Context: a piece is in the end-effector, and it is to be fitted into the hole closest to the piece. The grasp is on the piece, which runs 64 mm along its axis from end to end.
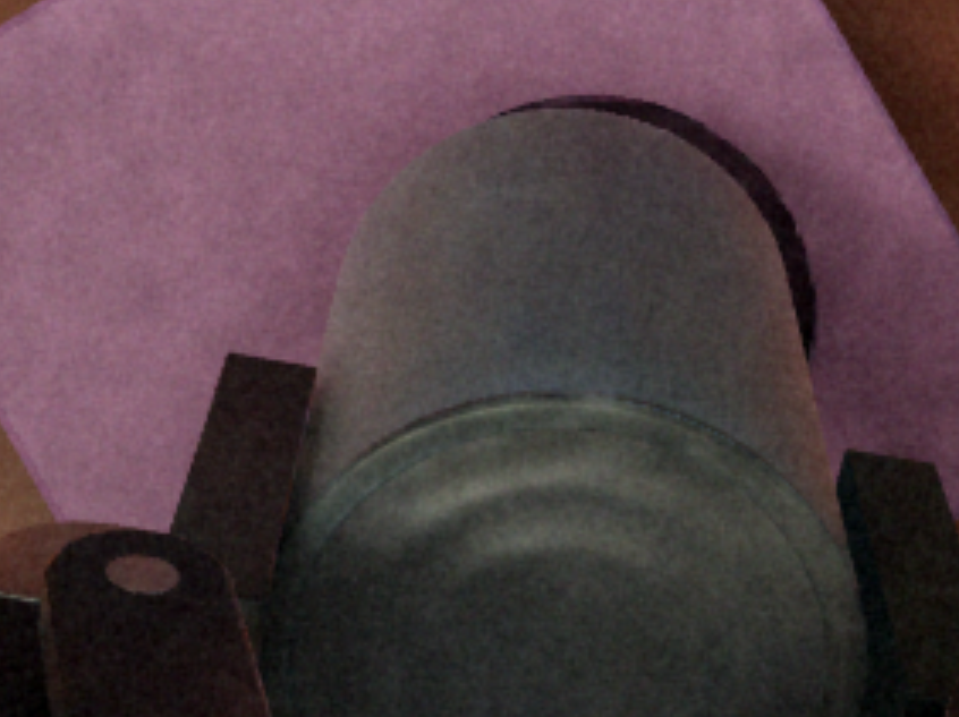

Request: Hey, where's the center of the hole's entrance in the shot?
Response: (588, 321)
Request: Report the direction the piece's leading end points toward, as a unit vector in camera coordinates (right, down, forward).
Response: [0.05, -0.38, 0.92]
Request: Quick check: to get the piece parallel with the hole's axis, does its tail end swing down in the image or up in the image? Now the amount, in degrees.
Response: up, 20°
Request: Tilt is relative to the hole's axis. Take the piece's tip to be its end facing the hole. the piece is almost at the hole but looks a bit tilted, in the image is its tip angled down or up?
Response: its tip is angled up.
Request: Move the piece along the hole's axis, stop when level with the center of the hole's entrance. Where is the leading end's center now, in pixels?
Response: (567, 319)
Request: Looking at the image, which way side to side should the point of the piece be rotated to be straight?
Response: Right
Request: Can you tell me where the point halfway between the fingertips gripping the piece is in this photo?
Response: (556, 509)
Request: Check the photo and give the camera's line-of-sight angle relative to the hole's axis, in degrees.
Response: 5°
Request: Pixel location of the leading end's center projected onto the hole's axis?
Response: (583, 325)
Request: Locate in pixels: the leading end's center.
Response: (561, 323)
